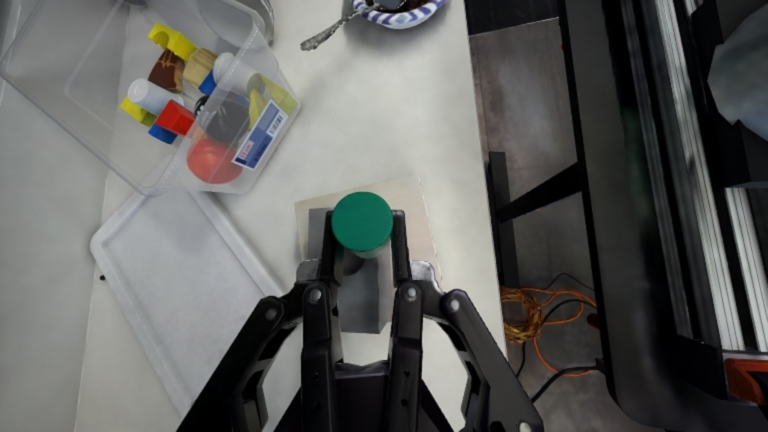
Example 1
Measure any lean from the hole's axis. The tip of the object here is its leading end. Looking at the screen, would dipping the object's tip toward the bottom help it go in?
No

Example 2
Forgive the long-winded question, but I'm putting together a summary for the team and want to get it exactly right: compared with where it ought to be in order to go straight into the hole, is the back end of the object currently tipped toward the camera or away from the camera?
Toward

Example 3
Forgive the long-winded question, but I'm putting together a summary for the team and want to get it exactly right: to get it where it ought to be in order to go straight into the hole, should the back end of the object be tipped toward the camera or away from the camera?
Away

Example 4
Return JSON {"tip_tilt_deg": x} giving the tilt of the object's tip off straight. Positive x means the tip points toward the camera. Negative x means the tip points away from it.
{"tip_tilt_deg": -13}

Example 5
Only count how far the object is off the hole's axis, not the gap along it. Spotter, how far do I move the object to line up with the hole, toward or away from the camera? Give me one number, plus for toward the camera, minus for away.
-19.0 mm

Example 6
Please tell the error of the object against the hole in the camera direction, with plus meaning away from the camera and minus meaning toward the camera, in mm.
-19.0 mm

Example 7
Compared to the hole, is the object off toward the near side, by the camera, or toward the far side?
Toward the near side, 19.0 mm.

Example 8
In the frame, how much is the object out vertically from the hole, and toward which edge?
12.0 mm, toward the top edge

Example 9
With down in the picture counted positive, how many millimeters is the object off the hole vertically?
-12.0 mm

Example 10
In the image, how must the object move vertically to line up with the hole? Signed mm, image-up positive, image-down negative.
-12.0 mm
